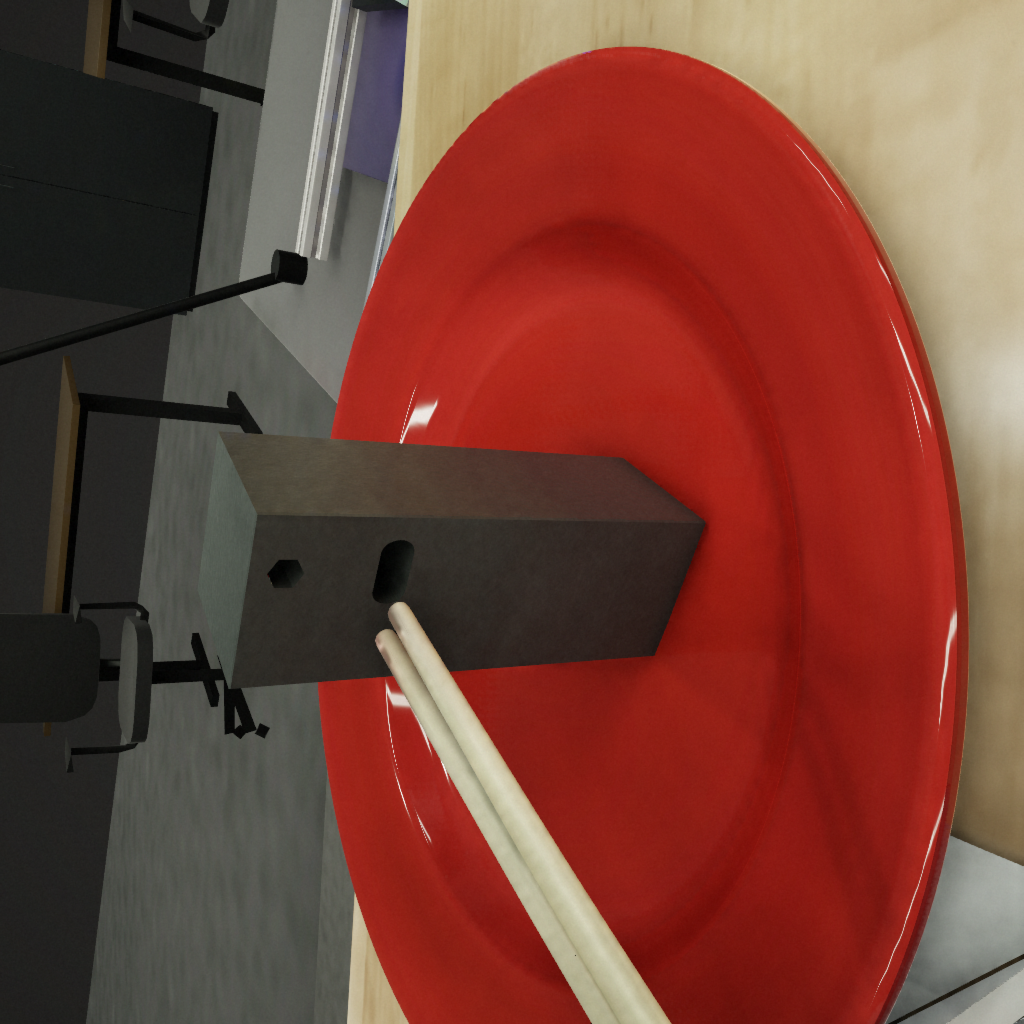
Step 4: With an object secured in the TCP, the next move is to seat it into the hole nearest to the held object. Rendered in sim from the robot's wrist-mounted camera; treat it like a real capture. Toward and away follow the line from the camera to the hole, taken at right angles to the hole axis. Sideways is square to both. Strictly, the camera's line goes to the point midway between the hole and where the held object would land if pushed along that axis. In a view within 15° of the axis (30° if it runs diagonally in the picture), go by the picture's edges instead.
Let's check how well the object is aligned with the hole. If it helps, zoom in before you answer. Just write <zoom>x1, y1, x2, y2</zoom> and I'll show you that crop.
<zoom>190, 470, 570, 850</zoom>
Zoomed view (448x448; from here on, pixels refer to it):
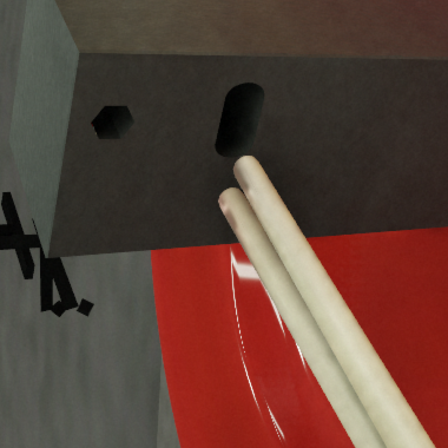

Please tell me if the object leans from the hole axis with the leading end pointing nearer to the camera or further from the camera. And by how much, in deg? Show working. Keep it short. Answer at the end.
If it were straight, the object would be seen about 40° from end-on
It's seen about 60° from end-on
Its tail end leans 60 - 40 = 20° further from the camera, so its leading end points nearer to the camera
Answer: nearer, 20°

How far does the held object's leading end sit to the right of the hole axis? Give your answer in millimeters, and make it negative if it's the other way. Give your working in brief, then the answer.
Leading end at (234, 177), hole at (239, 120)
Gap along the axis ≈ 11.2 mm
Pushed straight in, it lands at (209, 135)
Its miss has a component of 33.6 px to the left
Scale that way ≈ 6.75 px/mm
Offset = 33.6 / 6.75 = 5.0 mm
Answer: -5.0
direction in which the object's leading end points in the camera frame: [-0.52, -0.68, 0.51]
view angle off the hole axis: 38°
